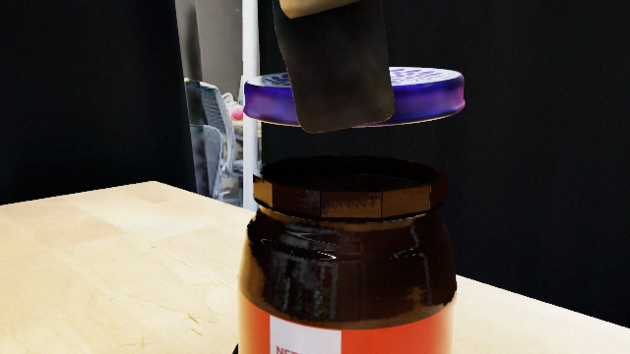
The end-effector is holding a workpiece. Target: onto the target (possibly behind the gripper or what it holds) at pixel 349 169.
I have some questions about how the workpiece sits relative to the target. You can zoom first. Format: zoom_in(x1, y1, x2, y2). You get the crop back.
zoom_in(210, 0, 530, 320)
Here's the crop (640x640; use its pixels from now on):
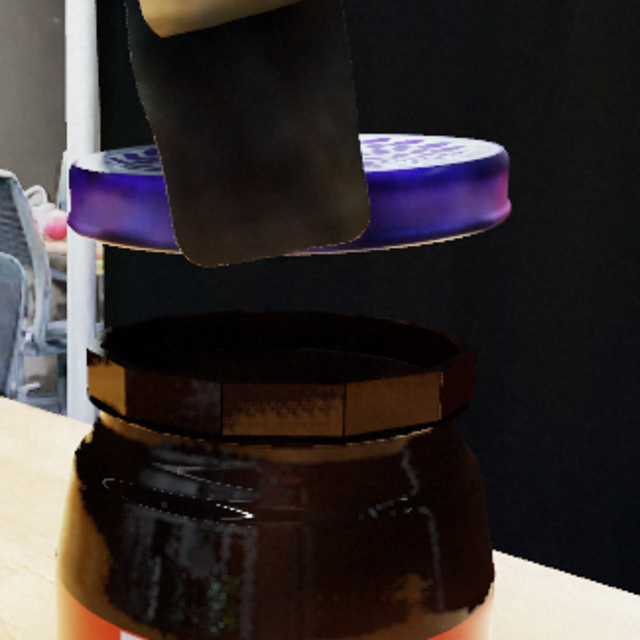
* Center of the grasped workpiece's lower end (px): (284, 212)
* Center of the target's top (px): (279, 339)
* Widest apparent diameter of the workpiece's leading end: 443 px
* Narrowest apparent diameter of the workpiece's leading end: 71 px
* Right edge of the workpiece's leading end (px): (505, 206)
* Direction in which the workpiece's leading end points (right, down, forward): [0.04, 0.95, 0.30]
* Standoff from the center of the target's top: 20.0 mm
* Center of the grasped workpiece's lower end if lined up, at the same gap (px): (281, 212)
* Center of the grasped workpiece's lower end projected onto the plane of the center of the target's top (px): (282, 339)
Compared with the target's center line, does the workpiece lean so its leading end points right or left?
Right
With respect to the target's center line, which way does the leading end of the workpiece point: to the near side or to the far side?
Far side
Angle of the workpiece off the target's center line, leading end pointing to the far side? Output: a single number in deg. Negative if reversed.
5.8
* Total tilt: 6.1 degrees
